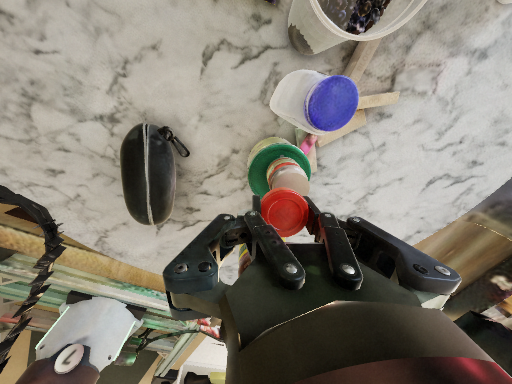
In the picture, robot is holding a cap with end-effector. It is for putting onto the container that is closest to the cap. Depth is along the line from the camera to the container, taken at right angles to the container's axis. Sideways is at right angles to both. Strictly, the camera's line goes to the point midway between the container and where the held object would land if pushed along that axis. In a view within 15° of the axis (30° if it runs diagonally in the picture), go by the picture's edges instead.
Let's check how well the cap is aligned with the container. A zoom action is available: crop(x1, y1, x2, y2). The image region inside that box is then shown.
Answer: crop(200, 130, 330, 260)
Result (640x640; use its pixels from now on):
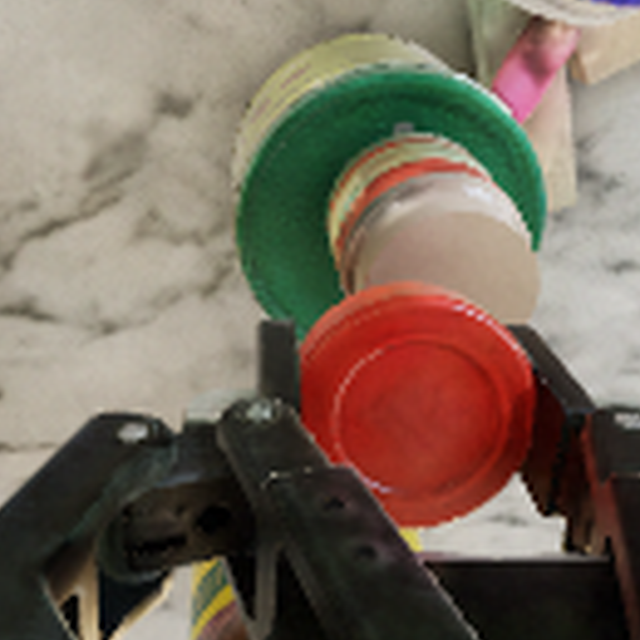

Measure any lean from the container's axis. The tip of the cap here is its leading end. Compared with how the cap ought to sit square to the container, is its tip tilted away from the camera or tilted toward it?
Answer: Away from the camera

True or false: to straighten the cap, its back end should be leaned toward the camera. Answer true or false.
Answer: false

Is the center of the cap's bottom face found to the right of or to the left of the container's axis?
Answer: Left
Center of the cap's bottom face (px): x=402, y=393
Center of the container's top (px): x=452, y=296
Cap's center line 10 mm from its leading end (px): x=412, y=412
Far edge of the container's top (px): x=481, y=365
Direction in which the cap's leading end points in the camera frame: [-0.03, -0.24, 0.97]
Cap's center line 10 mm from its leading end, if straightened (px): x=413, y=423
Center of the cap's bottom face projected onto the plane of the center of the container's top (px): x=377, y=322
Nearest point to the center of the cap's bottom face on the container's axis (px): x=489, y=363
